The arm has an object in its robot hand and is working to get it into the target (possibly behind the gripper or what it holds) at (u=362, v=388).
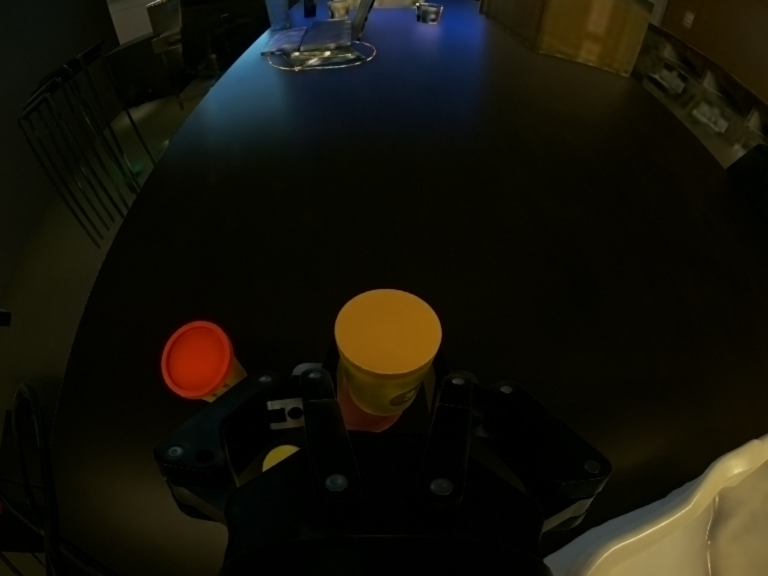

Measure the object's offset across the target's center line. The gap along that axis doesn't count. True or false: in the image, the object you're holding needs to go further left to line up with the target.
True
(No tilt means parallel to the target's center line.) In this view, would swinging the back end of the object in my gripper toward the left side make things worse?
No
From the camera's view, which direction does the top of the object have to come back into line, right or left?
Left
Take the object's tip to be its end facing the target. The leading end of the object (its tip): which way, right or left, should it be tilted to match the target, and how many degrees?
Right, 3°
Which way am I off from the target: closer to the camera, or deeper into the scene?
Closer to the camera.
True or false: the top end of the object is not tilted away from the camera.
False
